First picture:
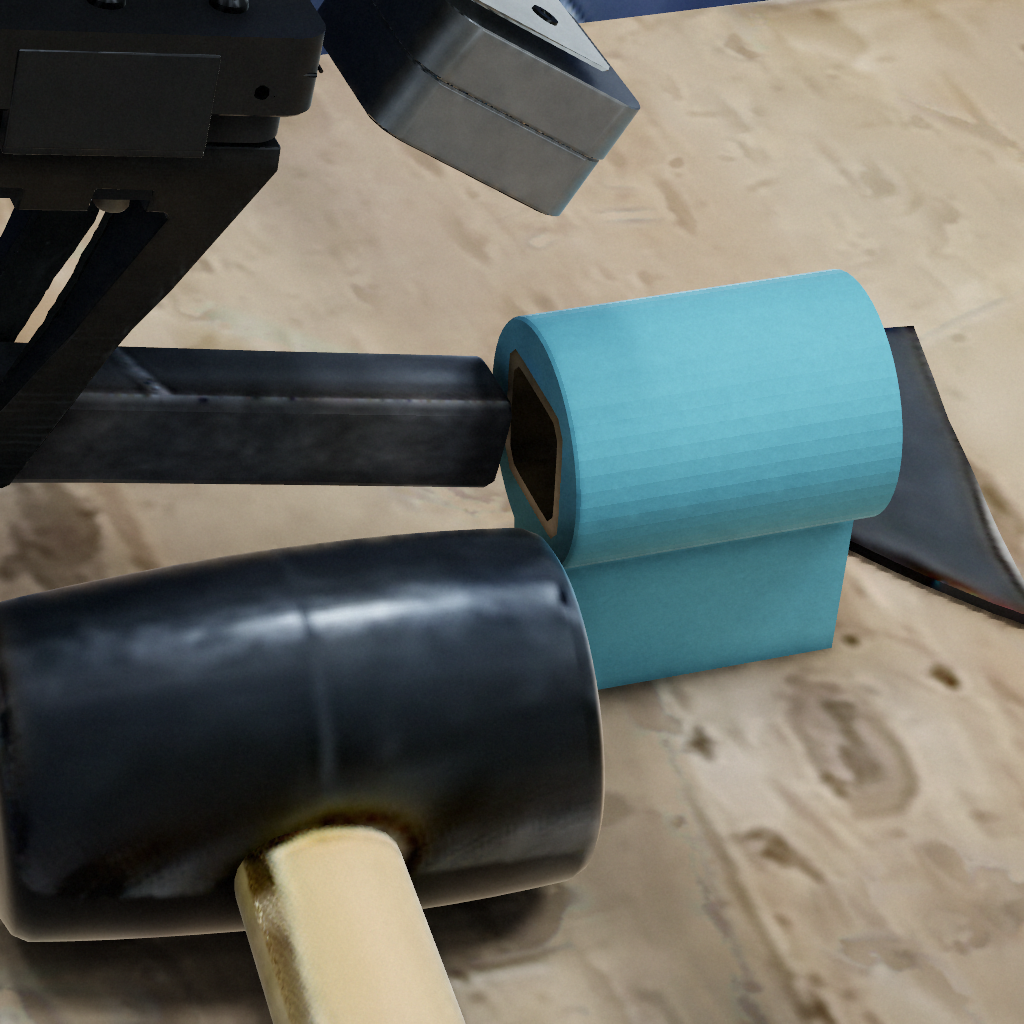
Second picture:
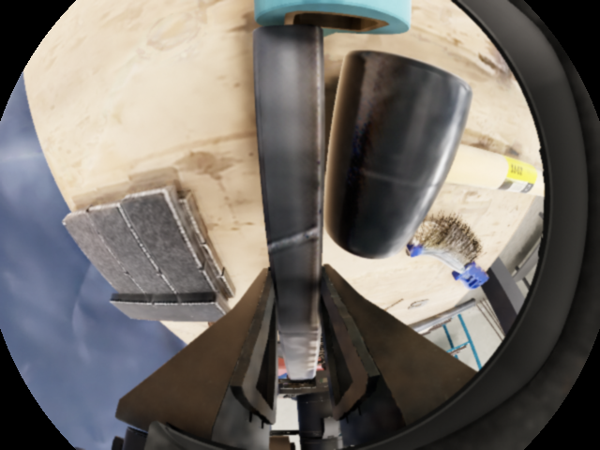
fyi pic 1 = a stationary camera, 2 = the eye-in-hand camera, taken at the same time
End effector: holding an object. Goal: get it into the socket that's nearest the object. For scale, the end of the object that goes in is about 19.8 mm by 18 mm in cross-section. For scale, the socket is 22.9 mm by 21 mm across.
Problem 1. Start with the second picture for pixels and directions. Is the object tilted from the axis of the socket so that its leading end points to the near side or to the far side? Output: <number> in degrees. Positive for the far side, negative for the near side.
+11.2
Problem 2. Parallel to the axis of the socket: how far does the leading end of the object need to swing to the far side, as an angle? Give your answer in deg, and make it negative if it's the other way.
-11.2
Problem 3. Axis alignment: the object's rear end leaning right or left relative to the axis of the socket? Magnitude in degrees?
right, 1.7°
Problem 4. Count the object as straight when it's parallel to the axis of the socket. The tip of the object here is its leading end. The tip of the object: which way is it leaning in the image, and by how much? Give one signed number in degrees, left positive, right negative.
1.7°
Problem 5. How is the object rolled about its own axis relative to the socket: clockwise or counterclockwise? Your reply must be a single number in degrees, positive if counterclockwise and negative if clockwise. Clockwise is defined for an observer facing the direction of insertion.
+1.5
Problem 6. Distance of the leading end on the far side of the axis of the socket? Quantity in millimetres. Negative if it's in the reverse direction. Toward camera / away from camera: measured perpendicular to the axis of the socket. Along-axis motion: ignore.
+1.6
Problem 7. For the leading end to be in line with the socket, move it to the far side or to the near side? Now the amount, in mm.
near side, 1.6 mm
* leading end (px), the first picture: (488, 421)
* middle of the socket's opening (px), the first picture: (533, 444)
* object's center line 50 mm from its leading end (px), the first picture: (220, 417)
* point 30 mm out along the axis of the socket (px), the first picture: (368, 470)
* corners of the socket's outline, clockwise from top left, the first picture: (514, 358), (558, 430), (551, 530), (508, 456)
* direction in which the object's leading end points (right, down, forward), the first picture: [0.91, 0.00, 0.40]
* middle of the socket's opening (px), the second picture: (332, 22)
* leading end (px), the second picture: (287, 33)
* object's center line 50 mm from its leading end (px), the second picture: (292, 182)
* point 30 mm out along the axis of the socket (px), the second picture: (329, 111)
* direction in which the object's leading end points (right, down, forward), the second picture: [-0.02, -0.86, -0.50]
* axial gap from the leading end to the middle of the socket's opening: 3.7 mm
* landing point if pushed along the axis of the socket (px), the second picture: (287, 22)
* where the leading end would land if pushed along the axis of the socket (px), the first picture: (508, 418)
